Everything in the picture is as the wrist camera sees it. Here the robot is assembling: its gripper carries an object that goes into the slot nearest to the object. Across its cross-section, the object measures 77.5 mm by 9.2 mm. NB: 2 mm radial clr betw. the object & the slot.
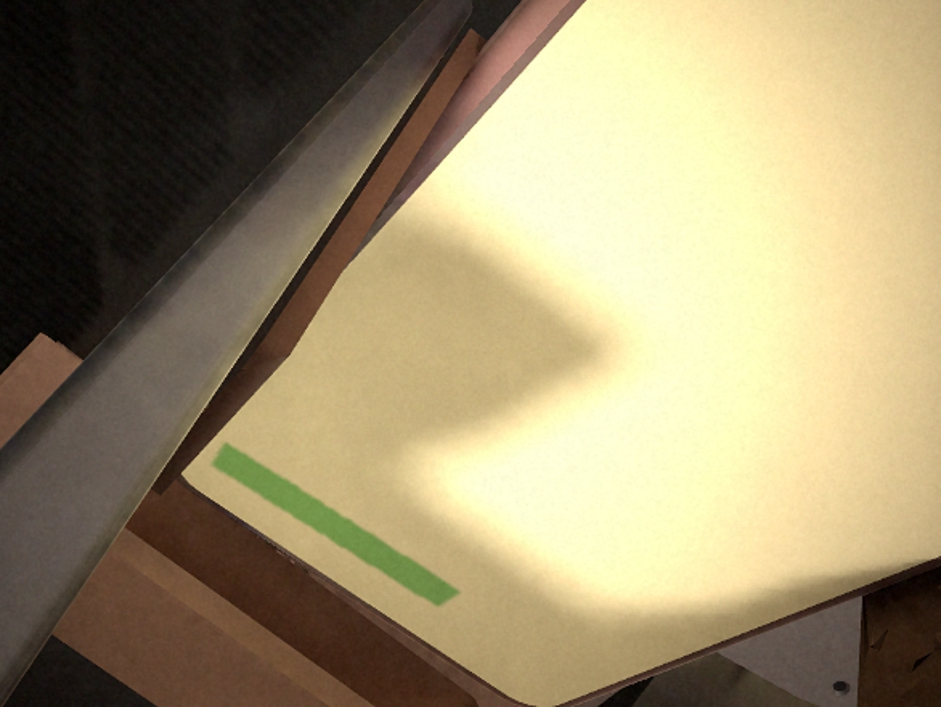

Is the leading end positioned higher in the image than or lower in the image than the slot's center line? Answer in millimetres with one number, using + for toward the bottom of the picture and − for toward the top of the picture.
3.5
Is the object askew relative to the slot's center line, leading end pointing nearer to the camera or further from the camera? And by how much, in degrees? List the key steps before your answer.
Leading end at (353, 578)
50 mm back along its center line: (536, 454)
If it were straight, that would be at (561, 429)
The difference has a component of 31.7 px nearer to the camera
At about 4.51 px/mm, that's 31.7 / 4.51 = 7.0 mm
Its rear end leans asin(7.0 / 50) = 8° that way, so its leading end points further from the camera
Final answer: Further, 8 deg
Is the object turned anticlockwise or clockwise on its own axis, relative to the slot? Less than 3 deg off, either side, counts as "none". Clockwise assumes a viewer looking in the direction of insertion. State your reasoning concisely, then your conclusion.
Across its leading end, its midline runs from (175, 458) to (519, 689)
Matched to the slot, that would run from (177, 454) to (518, 693)
So it's rolled about 1° anticlockwise
Final answer: none
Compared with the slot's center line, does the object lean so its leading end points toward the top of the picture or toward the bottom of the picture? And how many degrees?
Up, 1 deg
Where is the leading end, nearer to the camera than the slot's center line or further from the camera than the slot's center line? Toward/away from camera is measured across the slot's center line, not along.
Further
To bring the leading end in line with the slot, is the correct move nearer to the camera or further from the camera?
Nearer
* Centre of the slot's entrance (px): (286, 599)
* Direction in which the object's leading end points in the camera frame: [-0.52, 0.48, 0.71]
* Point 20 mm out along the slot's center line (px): (354, 549)
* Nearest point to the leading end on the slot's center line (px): (319, 575)
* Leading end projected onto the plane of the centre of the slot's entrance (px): (319, 602)
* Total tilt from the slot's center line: 8 deg
